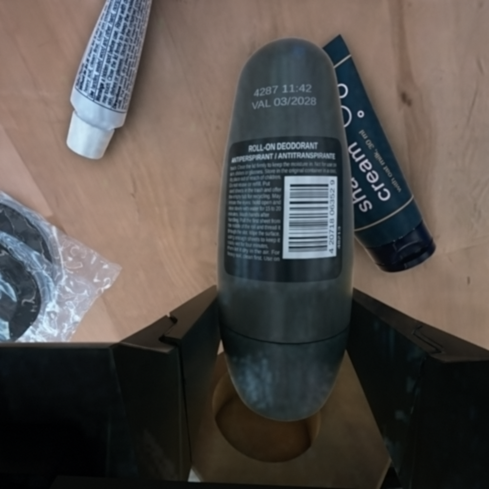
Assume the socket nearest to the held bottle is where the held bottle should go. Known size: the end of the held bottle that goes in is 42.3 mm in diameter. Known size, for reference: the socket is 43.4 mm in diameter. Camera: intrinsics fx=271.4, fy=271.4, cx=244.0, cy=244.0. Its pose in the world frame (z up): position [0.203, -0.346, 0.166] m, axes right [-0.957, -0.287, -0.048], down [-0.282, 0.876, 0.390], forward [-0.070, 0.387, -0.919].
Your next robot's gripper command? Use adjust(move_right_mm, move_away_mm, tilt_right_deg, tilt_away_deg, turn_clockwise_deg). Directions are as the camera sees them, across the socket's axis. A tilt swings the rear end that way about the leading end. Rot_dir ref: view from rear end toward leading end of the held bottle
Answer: adjust(-4.7, 5.1, 8, -12, 0)
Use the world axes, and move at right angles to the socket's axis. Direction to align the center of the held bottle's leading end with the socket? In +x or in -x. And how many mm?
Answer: +x, 3.5 mm
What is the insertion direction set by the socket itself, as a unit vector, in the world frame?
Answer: [-0.21, 0.98, 0.00]
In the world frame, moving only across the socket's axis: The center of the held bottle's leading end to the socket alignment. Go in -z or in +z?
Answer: -z
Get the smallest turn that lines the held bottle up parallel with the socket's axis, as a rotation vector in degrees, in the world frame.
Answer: [-13, -3, -6]
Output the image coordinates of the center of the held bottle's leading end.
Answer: [281, 389]
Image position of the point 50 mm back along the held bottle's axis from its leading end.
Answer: [282, 255]
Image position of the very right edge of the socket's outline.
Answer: [320, 417]
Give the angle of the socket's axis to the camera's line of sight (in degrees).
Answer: 38°
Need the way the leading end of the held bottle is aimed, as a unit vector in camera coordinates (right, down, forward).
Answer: [0.01, 0.99, 0.16]
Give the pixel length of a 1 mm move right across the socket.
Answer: 2.5
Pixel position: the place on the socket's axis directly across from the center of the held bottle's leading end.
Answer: [270, 374]
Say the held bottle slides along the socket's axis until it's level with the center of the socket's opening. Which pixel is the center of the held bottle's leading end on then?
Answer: [275, 417]
